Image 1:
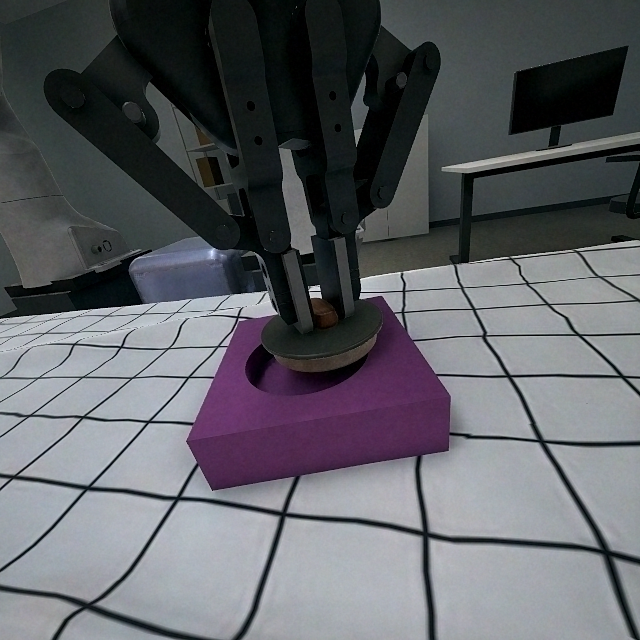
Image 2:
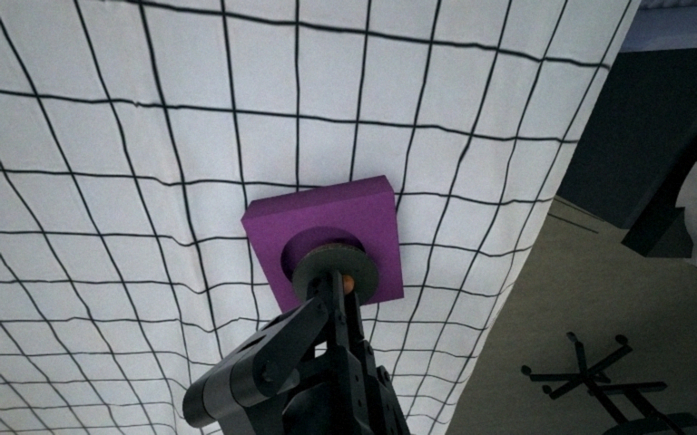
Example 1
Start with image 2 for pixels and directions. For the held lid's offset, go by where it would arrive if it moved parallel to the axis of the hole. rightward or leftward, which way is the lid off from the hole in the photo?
rightward
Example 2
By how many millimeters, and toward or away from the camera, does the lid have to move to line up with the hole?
8 mm toward the camera.
